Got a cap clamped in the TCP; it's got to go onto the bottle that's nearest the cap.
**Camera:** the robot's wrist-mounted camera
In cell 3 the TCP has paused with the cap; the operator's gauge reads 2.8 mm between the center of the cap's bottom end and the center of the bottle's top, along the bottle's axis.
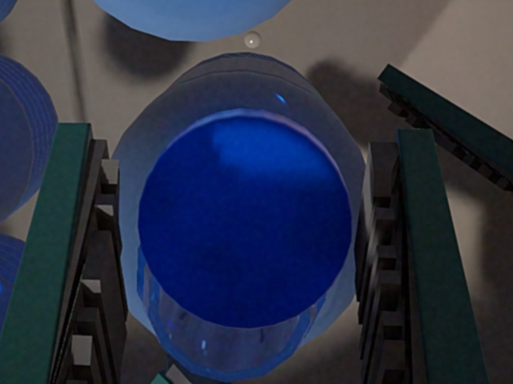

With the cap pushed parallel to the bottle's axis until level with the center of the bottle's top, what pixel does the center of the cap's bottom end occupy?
(245, 206)
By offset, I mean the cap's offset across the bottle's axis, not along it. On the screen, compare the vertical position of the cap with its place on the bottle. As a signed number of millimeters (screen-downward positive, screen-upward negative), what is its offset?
-14.1 mm
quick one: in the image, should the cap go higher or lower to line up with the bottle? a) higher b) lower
b
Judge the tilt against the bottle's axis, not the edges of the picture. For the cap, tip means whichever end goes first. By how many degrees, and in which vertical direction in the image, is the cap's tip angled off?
3.8° down
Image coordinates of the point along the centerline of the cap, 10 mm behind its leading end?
(244, 220)
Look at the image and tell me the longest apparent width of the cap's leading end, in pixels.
204 px
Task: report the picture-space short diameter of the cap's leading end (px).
200 px
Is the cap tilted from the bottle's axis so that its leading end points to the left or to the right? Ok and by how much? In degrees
Right, 0.2 deg
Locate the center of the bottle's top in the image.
(229, 301)
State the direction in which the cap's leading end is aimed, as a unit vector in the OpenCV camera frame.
[0.06, 0.01, 1.00]
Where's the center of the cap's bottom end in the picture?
(245, 210)
